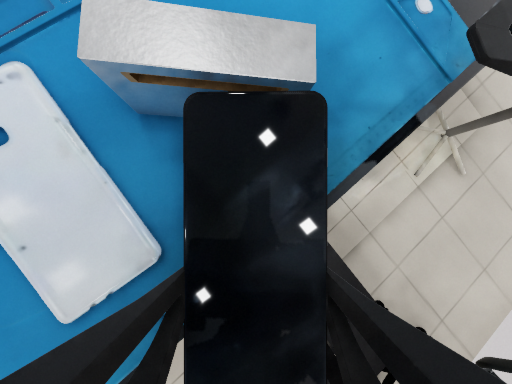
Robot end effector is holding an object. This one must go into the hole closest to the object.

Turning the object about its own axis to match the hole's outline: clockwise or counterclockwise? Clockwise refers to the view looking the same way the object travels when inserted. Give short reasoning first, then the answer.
Across its leading end, its midline runs from (197, 92) to (314, 92)
Matched to the hole, that would run from (195, 88) to (311, 96)
So it's rolled about 8° counterclockwise
Answer: clockwise

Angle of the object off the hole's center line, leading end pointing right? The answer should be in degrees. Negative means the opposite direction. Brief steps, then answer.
Leading end at (255, 92)
50 mm back along its center line: (255, 187)
If it were straight, that would be at (253, 186)
The difference has a component of 2.2 px right
At about 1.9 px/mm, that's 2.2 / 1.9 = 1.2 mm
Its back end leans asin(1.2 / 50) = 1° that way, so its leading end points left
Answer: -1

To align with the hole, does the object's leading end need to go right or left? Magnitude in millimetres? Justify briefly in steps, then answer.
Leading end at (255, 92), hole at (209, 85)
Gap along the axis ≈ 3.6 mm
Pushed straight in, it lands at (256, 86)
Its miss has a component of 46.3 px right
Scale that way ≈ 1.92 px/mm
Offset = 46.3 / 1.92 = 24.1 mm
Answer: 24.1 mm left

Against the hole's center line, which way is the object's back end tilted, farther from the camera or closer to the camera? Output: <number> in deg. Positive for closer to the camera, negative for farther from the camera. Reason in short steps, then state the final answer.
If it were straight, the object would be seen about 58° from end-on
It's seen about 62° from end-on
Its back end leans 62 - 58 = 4° farther from the camera, so its leading end points closer to the camera
Answer: -4

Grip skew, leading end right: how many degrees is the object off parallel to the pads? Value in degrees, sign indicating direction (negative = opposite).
1

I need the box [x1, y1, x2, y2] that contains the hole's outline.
[130, 73, 282, 95]

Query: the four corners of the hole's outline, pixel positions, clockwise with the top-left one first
(130, 73), (282, 88), (279, 95), (137, 82)

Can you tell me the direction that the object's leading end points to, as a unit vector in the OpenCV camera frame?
[0.01, -1.00, -0.01]
